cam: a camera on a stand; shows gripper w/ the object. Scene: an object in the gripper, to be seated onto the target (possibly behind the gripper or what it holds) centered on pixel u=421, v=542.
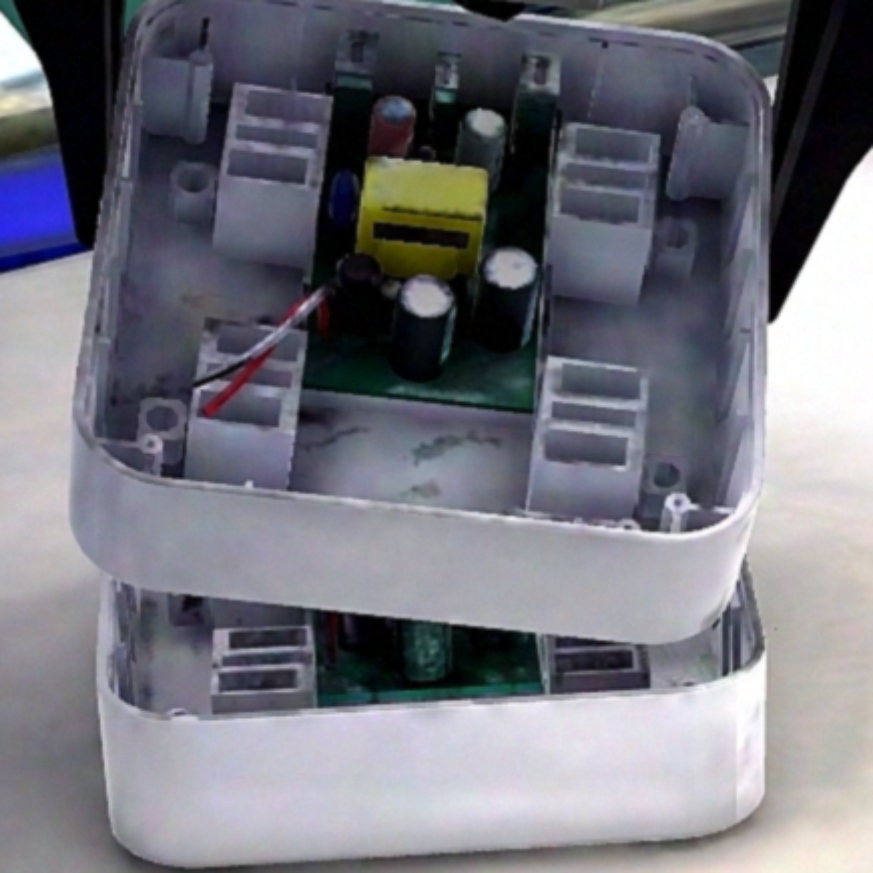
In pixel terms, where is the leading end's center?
[419, 358]
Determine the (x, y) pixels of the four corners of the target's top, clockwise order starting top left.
[102, 412], [711, 378], [779, 688], [91, 728]
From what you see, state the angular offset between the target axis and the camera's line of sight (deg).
61°
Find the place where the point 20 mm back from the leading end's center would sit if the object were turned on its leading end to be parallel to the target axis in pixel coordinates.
[413, 231]
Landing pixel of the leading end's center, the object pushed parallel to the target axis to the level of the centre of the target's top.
[427, 541]
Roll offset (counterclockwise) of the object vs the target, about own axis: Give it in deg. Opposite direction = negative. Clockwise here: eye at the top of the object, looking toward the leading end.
-6
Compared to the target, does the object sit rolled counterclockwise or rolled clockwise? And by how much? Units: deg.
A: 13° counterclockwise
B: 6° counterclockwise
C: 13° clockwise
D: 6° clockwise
D
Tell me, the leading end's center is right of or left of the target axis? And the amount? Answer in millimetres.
Right, 1 mm
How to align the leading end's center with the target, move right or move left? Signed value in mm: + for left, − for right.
1
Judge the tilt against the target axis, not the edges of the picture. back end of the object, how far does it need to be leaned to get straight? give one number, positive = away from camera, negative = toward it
+24°
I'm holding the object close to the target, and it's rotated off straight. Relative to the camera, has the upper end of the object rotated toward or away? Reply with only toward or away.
toward
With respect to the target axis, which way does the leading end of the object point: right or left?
Left
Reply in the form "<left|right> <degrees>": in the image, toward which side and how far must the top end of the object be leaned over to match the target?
left 7
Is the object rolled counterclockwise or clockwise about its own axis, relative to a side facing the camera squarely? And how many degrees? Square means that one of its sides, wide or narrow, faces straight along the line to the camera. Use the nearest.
Counterclockwise, 3°
